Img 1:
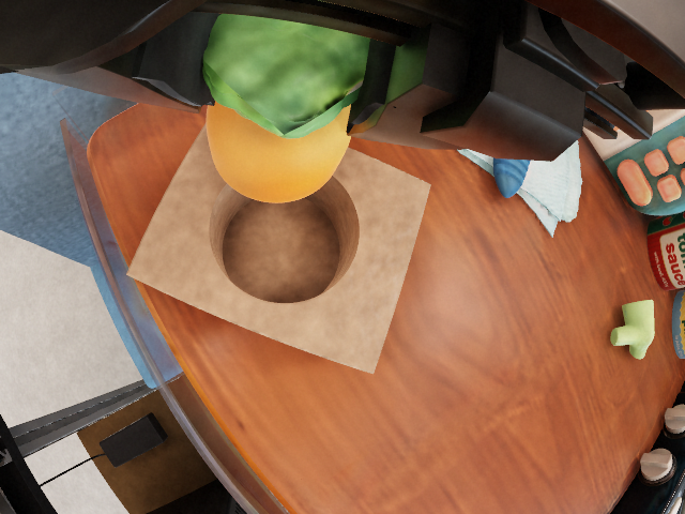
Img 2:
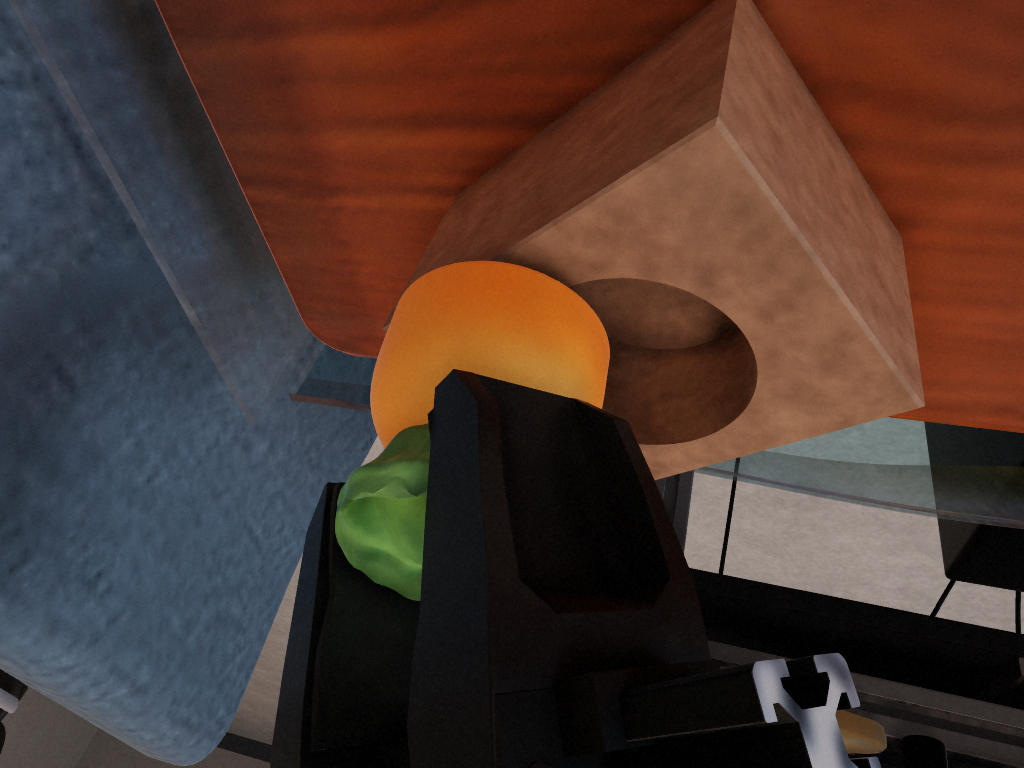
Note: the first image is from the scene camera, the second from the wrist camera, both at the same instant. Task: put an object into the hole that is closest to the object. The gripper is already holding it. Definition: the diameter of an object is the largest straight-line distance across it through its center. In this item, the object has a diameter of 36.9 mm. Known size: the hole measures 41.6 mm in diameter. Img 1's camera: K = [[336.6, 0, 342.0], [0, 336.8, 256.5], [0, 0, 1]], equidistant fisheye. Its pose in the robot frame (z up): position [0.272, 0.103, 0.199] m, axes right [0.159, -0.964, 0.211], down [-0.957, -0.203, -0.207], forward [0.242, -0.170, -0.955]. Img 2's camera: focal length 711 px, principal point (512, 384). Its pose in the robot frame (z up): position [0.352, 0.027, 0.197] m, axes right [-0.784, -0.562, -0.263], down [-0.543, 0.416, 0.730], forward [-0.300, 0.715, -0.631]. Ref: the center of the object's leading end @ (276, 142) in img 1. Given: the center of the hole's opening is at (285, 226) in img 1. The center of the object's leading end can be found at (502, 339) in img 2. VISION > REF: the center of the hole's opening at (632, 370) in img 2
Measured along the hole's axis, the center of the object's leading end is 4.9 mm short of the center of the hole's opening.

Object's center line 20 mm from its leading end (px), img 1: (282, 104)
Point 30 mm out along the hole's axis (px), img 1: (293, 179)
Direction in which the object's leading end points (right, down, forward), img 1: [-0.24, 0.12, 0.96]
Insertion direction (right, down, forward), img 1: [-0.21, 0.21, 0.96]
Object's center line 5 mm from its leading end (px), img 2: (496, 361)
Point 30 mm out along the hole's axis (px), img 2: (601, 514)
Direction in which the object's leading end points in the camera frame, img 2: [0.18, -0.75, 0.64]
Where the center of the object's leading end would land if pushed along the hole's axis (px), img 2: (509, 320)
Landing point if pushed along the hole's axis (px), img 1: (275, 150)
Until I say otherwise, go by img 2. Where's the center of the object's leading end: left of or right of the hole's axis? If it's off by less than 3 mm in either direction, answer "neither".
Left
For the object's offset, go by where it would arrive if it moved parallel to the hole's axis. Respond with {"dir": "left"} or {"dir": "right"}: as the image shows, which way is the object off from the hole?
{"dir": "left"}
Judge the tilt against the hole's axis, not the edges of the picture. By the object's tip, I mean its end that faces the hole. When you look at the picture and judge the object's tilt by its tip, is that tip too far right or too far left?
The tip is too far left.
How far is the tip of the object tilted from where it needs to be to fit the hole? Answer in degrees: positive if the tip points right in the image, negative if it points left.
-5°
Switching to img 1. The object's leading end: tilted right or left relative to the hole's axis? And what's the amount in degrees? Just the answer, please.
2° left
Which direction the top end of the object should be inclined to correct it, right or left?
It should be inclined to the left.
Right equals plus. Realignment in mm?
4.7 mm
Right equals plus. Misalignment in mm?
-4.7 mm
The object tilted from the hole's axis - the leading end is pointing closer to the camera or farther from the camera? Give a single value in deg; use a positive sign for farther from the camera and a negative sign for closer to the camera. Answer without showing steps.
+5
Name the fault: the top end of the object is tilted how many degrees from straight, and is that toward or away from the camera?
5 degrees toward the camera
